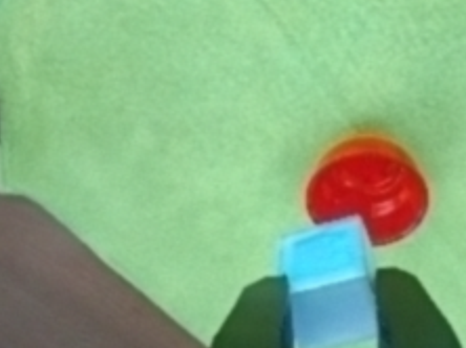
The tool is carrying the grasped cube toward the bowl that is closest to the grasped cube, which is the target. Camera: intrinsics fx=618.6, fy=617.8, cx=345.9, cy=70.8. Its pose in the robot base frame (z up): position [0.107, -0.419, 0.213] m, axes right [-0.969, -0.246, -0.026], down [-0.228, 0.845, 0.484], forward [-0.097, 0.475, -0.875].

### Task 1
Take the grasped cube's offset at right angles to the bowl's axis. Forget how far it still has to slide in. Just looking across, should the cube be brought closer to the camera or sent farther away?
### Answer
farther away

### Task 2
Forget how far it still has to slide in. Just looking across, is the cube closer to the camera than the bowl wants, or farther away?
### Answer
closer

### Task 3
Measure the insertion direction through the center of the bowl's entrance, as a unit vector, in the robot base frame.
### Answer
[0.00, 0.00, -1.00]

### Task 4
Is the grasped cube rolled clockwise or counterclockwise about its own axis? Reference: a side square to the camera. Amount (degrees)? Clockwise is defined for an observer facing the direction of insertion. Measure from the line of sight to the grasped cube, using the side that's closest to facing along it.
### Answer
Counterclockwise, 14.8°

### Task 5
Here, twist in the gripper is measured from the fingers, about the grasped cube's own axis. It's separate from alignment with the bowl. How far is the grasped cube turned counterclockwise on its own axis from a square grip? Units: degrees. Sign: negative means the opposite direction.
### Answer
13.0

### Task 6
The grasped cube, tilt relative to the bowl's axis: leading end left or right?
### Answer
Left

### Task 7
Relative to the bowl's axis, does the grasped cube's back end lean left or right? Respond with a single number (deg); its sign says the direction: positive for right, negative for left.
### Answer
4.3

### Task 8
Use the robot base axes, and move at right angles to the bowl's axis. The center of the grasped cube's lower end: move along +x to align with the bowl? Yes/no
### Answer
No

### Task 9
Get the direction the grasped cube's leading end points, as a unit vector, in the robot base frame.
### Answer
[0.06, 0.07, -1.00]
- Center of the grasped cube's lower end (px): (330, 253)
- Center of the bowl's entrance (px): (366, 201)
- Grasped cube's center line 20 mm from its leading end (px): (332, 306)
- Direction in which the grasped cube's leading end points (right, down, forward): [-0.05, -0.44, 0.90]
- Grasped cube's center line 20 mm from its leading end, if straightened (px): (327, 309)
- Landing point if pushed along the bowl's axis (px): (337, 150)
